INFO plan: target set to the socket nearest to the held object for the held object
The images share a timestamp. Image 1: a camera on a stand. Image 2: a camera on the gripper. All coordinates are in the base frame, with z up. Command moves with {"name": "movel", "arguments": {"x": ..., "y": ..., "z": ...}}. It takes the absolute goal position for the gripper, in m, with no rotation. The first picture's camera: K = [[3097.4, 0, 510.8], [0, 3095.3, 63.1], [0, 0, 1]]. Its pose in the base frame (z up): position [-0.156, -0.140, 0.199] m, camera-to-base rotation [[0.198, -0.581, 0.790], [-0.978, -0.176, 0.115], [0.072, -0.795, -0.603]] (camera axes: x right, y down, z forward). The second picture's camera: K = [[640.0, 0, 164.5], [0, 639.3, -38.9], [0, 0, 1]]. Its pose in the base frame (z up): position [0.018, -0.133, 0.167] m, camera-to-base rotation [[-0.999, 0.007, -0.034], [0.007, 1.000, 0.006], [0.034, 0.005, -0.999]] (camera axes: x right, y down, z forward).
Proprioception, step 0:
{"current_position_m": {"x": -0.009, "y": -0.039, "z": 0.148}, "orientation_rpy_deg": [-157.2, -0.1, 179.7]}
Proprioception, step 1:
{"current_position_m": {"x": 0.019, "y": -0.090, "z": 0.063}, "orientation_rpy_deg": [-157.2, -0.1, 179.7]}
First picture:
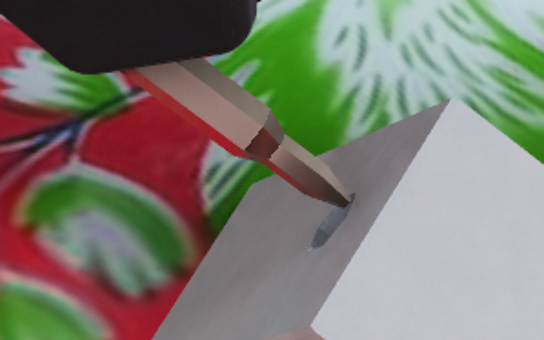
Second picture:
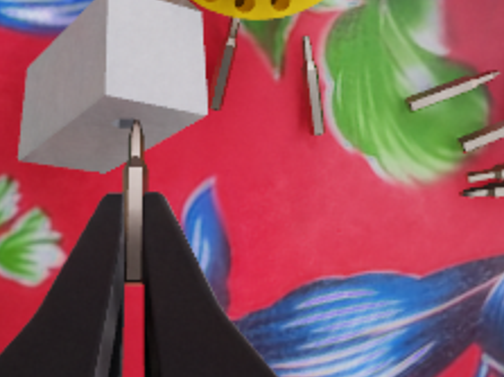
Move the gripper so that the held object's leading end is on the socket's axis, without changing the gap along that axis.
{"name": "movel", "arguments": {"x": 0.021, "y": -0.088, "z": 0.060}}
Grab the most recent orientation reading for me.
[-157.2, -0.1, 179.7]
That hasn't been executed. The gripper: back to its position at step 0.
{"name": "movel", "arguments": {"x": -0.009, "y": -0.039, "z": 0.148}}
